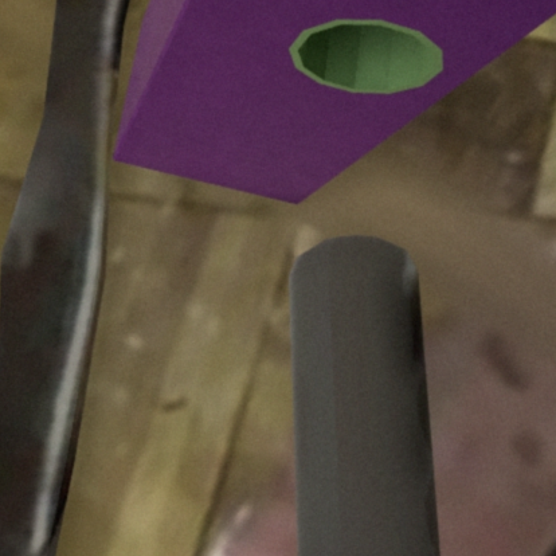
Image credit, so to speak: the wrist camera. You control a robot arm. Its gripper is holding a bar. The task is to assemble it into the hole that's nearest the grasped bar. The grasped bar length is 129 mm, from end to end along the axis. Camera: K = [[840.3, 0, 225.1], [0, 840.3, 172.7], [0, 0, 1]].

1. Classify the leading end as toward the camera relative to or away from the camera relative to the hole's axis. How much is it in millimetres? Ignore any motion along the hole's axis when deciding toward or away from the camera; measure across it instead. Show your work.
Leading end at [352, 237], hole at [365, 59]
Gap along the axis ≈ 25.0 mm
Pushed straight in, it lands at [368, 93]
Its miss has a component of 33.3 px away from the camera
Scale that way ≈ 2.91 px/mm
Offset = 33.3 / 2.91 = 11.4 mm
Answer: Away, 11.4 mm
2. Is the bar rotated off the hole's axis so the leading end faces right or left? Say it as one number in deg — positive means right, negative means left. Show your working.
Leading end at [352, 237]
30 mm back along its center line: [361, 440]
If it were straight, that would be at [330, 437]
The difference has a component of 32.3 px right
At about 7.07 px/mm, that's 32.3 / 7.07 = 4.6 mm
Its tail end leans asin(4.6 / 30) = 9° that way, so its leading end points left
Answer: -9
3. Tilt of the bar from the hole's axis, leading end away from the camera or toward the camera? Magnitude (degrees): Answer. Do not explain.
Toward, 4 deg
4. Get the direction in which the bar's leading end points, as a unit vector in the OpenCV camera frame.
[0.00, -0.96, 0.29]
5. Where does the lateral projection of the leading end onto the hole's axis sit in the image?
[348, 214]
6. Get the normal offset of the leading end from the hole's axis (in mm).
11.5 mm
